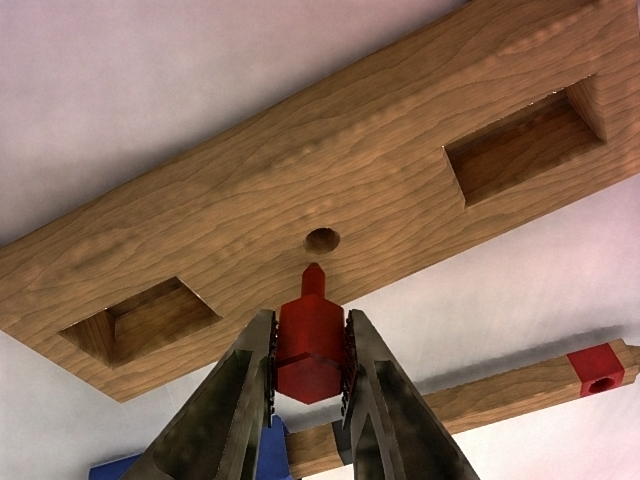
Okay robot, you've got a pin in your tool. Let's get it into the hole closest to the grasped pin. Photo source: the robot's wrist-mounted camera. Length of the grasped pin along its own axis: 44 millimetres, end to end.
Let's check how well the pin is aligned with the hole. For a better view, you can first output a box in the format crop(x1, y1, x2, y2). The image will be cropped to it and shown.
crop(200, 170, 380, 350)
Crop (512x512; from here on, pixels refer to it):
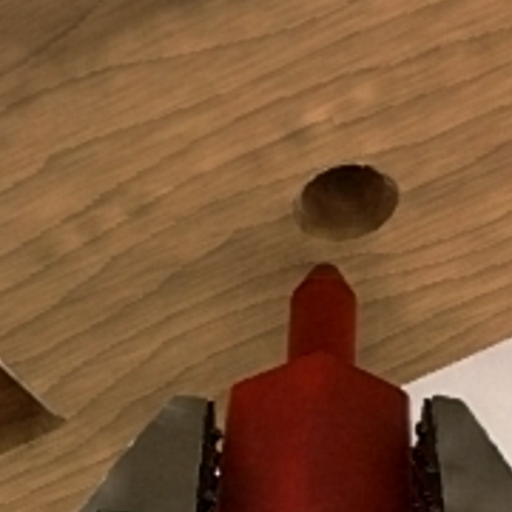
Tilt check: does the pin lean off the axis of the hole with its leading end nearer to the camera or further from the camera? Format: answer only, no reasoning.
further
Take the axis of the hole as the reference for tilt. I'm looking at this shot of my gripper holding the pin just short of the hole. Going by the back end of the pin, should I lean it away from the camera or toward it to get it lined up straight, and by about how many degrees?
Away from the camera, 11°
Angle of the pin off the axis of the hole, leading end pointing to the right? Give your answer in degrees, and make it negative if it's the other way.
10
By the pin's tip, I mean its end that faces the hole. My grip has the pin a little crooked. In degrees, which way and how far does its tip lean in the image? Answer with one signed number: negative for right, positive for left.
-10°
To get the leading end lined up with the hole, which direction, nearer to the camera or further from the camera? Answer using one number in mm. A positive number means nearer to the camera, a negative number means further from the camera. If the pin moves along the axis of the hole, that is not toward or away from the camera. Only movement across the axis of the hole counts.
8
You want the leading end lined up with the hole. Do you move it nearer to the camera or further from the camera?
nearer
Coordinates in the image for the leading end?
(325, 273)
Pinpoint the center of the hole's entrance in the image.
(345, 203)
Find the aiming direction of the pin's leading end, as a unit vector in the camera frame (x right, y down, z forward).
[0.02, -0.60, 0.80]
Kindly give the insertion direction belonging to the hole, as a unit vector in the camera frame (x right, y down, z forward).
[-0.18, -0.70, 0.69]
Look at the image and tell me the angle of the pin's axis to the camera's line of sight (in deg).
39
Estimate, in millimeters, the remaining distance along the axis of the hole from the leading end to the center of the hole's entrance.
1 mm
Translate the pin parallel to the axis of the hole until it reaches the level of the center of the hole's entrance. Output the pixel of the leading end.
(323, 263)
